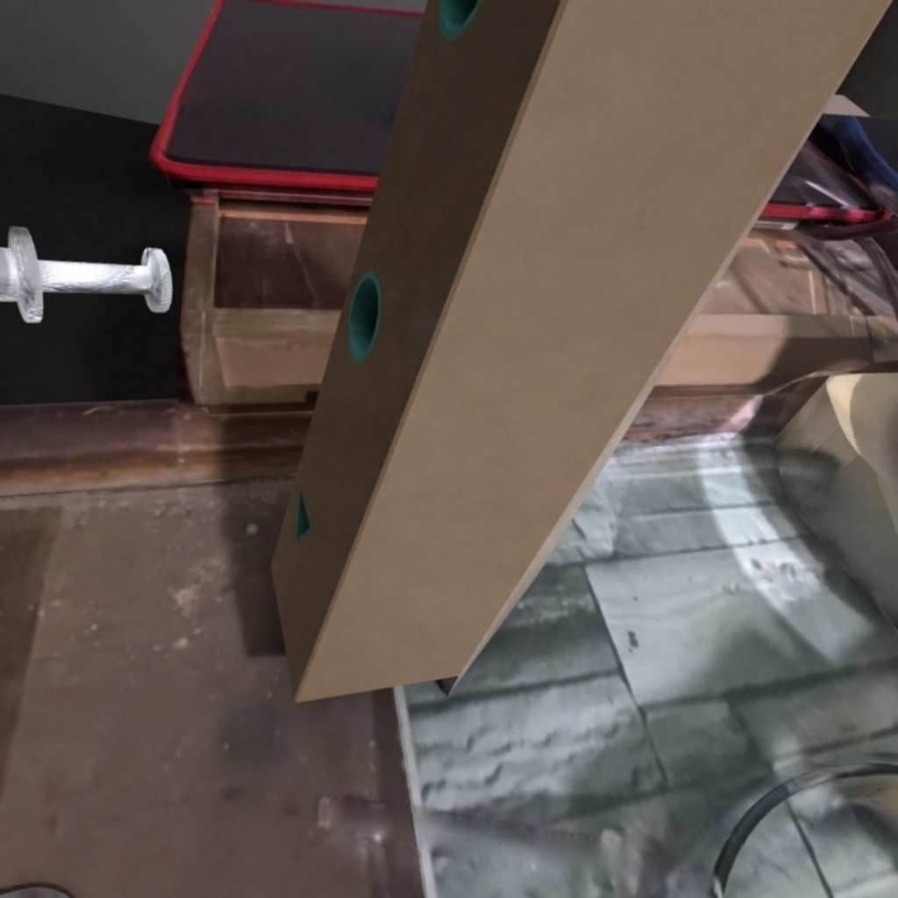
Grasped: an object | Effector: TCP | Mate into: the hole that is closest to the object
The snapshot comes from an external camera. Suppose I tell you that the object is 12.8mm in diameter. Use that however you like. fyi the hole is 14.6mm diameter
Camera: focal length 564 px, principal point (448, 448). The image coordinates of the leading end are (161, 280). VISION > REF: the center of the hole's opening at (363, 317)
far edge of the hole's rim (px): (351, 315)
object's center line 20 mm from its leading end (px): (7, 275)
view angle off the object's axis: 72°
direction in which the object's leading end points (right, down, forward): [0.72, -0.16, 0.67]
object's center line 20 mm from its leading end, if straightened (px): (6, 252)
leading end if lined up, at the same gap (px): (161, 280)
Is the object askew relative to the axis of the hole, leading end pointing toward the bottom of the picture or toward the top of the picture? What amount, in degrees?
up, 9°
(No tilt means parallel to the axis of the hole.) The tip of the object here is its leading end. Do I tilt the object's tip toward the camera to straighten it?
Yes.
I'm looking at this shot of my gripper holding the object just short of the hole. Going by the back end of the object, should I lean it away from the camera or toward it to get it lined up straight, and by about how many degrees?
Away from the camera, 16°
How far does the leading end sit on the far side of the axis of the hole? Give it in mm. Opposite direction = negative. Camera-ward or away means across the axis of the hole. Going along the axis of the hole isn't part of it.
0.0
